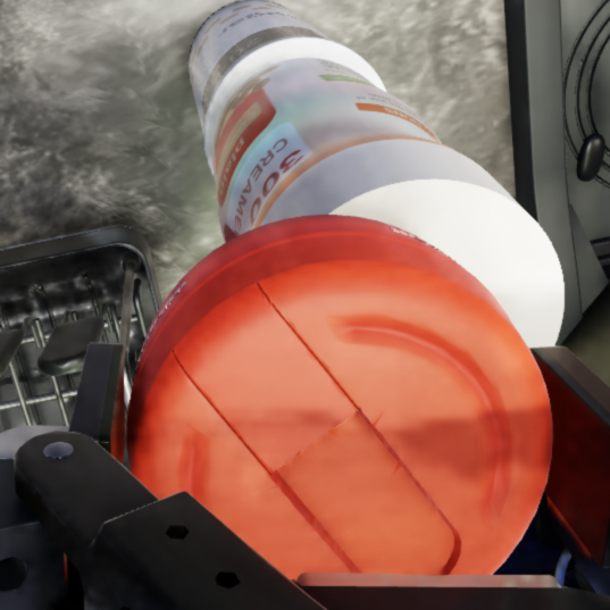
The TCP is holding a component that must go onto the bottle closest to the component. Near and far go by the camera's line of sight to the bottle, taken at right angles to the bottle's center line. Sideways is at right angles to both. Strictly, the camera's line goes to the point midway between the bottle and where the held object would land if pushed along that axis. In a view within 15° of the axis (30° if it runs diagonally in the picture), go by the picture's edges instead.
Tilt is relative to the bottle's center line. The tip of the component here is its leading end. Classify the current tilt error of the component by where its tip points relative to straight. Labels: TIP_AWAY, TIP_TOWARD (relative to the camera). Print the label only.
TIP_AWAY

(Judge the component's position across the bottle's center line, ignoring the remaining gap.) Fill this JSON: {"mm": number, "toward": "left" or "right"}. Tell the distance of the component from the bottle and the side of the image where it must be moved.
{"mm": 24.2, "toward": "right"}

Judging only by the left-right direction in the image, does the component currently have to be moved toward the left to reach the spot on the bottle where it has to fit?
No

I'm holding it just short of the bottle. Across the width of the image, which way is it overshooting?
To the left.
